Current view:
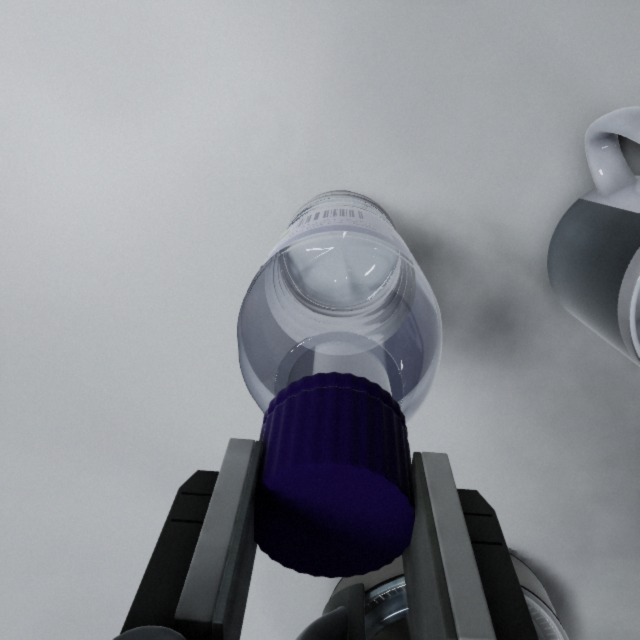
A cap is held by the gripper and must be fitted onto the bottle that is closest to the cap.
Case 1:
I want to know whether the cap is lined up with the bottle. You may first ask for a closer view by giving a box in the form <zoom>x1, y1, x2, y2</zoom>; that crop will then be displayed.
<zoom>180, 270, 500, 590</zoom>
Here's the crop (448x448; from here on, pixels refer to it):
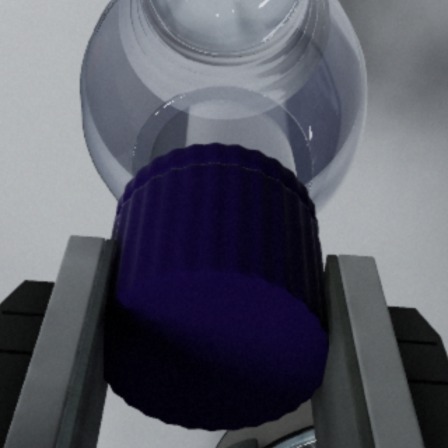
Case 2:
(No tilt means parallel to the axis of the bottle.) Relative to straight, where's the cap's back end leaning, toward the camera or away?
It's leaning away from the camera.
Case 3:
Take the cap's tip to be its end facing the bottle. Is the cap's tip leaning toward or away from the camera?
It's leaning toward the camera.
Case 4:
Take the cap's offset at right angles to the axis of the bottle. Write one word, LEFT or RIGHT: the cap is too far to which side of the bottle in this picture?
LEFT
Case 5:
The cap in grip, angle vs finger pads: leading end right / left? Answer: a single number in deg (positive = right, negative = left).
0
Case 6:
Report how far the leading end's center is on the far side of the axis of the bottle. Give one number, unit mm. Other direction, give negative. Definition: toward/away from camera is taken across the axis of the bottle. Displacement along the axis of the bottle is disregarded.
0
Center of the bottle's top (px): (221, 173)
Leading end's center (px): (215, 221)
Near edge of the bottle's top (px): (223, 85)
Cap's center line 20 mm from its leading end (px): (212, 327)
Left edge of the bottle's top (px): (129, 170)
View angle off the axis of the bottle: 25°
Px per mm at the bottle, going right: 5.9
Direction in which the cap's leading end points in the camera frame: [0.04, -0.51, 0.86]
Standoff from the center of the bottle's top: 17 mm
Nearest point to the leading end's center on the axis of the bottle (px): (220, 222)
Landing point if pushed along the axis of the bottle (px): (217, 172)
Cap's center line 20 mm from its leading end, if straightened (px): (213, 299)
